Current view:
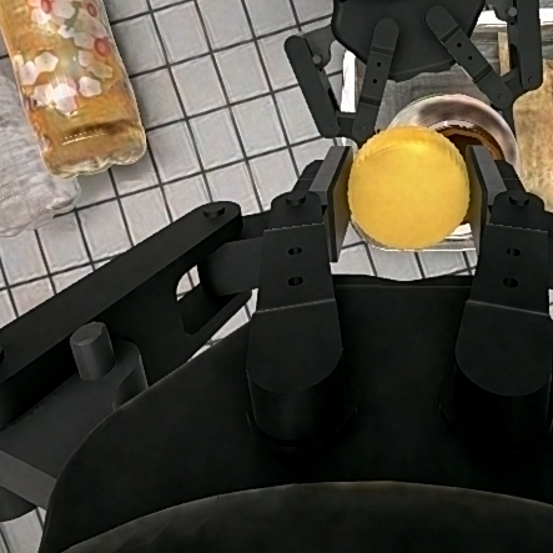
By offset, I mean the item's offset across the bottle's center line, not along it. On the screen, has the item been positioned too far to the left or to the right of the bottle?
It has been positioned too far to the left.
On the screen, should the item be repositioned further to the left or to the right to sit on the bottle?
It should be repositioned further to the right.
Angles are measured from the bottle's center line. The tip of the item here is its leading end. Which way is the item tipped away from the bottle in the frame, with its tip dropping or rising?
rising
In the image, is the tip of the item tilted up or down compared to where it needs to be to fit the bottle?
up
